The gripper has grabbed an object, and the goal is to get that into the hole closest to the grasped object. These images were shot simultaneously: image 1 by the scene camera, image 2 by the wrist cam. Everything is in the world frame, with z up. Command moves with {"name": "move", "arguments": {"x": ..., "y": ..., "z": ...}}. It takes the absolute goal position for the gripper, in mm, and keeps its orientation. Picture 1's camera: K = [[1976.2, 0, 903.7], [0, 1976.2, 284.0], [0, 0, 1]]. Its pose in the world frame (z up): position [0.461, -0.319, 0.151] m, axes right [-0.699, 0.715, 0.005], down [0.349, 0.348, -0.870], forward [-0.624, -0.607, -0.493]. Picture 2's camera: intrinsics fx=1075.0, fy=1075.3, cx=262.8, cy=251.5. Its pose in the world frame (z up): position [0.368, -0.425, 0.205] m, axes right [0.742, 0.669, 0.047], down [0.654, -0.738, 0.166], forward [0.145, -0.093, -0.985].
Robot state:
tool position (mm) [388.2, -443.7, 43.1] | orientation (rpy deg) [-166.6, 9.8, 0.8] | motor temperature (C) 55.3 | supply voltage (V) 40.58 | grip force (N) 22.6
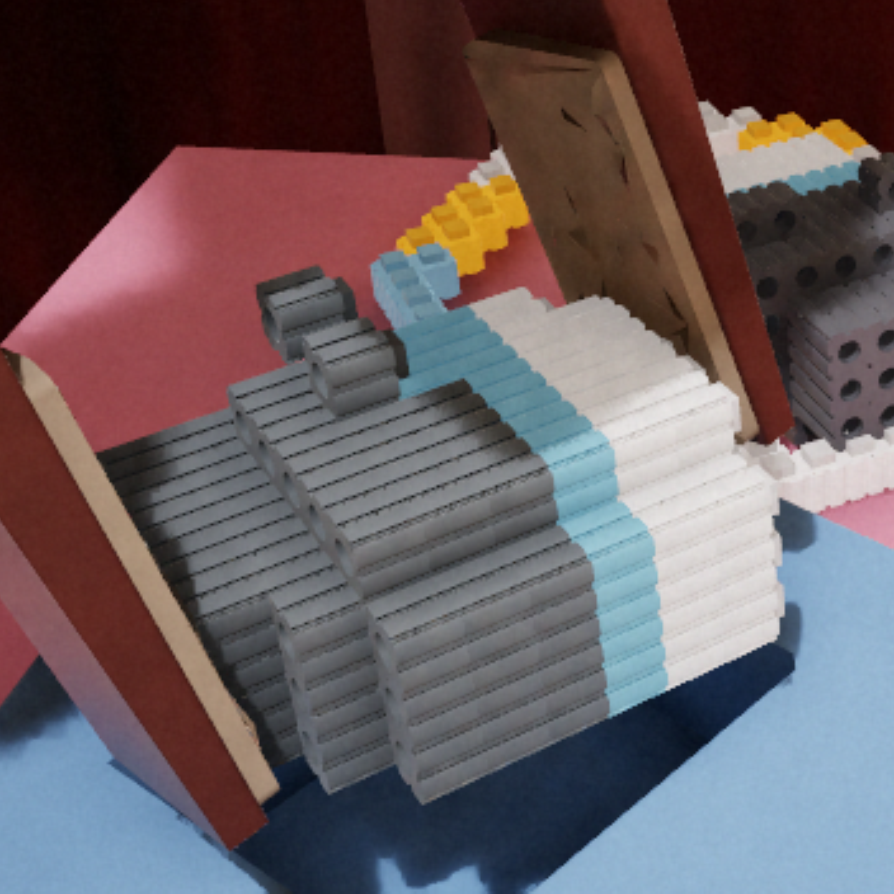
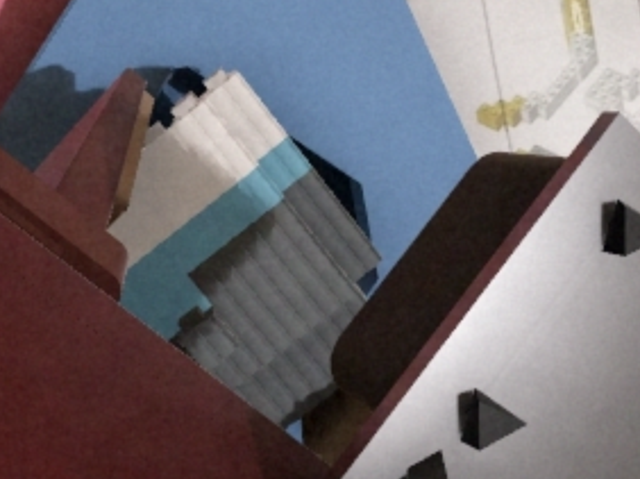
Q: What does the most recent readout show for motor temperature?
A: 55.3 C
